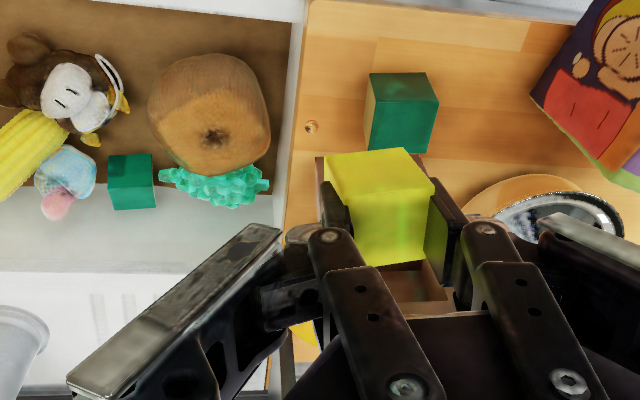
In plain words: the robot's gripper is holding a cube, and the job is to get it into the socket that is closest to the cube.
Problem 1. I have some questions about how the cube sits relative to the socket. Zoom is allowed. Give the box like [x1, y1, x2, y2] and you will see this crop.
[250, 100, 500, 350]
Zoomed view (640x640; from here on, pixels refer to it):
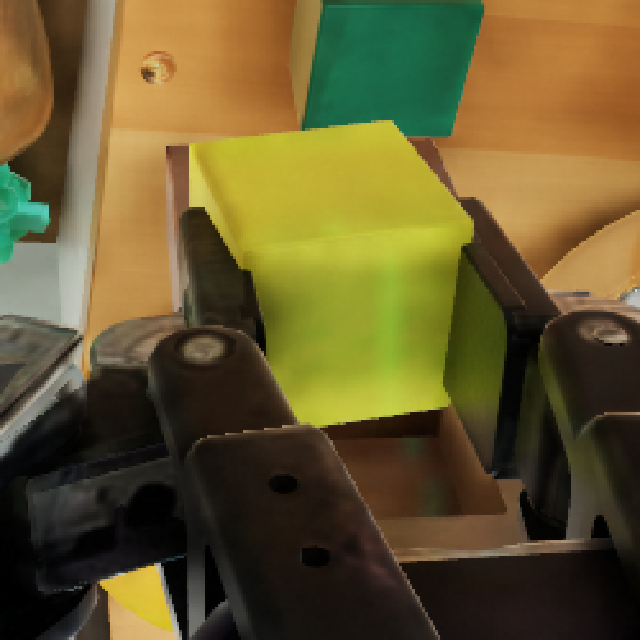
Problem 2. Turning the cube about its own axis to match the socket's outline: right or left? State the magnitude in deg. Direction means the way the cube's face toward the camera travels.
Left, 8.9 degrees
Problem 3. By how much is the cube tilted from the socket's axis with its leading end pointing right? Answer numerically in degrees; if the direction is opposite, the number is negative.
1.4
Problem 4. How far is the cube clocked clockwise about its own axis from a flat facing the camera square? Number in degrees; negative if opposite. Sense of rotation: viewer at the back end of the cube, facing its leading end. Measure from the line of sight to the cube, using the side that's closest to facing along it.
-19.1
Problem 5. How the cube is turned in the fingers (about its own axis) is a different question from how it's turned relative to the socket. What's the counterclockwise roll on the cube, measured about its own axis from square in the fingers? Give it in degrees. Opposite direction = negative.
8.8
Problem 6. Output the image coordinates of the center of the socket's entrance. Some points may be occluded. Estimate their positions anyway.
(362, 434)
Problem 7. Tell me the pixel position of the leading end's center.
(314, 360)
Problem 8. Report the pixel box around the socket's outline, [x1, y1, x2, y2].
[236, 357, 508, 523]
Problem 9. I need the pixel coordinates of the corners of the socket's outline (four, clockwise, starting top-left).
(236, 364), (451, 357), (508, 513), (259, 523)
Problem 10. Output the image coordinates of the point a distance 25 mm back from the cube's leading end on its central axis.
(322, 209)
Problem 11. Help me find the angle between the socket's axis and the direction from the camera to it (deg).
47.6 degrees
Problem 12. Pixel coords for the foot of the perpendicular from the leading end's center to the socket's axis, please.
(371, 365)
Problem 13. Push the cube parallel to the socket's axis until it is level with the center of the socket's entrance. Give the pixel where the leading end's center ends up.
(308, 428)
